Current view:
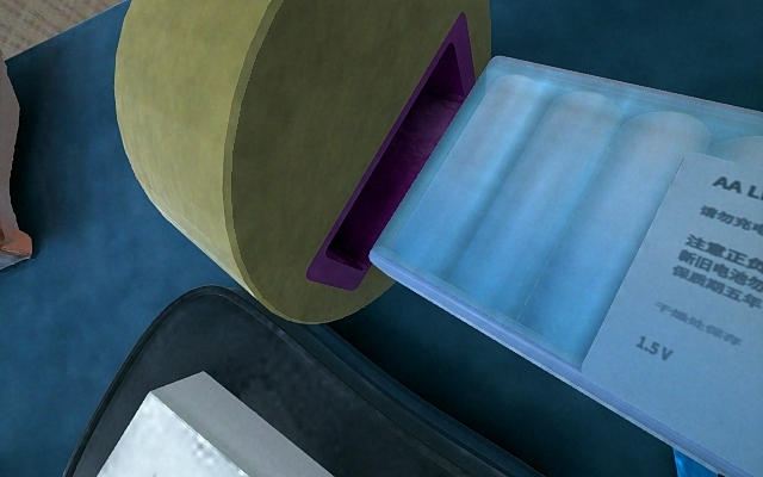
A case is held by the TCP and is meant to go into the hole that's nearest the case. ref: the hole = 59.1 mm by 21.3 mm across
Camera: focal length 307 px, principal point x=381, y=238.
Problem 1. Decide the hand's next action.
Swing the case's back end 4° toward the viewer, pivoting on its leading end. Roll it 5° anticlockwise, as seen from its back end. Shift the case 3 mm toward the bottom of the picture and 3 mm away from the viewer. Then push it straight in.
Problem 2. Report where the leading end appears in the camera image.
x=435, y=167
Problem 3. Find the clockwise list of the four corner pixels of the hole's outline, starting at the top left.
x=452, y=37, x=465, y=98, x=363, y=272, x=322, y=255
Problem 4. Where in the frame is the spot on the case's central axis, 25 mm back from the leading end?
x=543, y=210
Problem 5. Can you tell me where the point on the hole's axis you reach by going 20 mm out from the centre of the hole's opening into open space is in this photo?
x=473, y=194
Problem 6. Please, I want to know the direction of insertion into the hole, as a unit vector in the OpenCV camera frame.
[-0.77, -0.43, 0.46]
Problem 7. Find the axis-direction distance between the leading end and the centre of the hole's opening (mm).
10
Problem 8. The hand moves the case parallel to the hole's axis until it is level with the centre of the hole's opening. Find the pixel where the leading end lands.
x=400, y=154
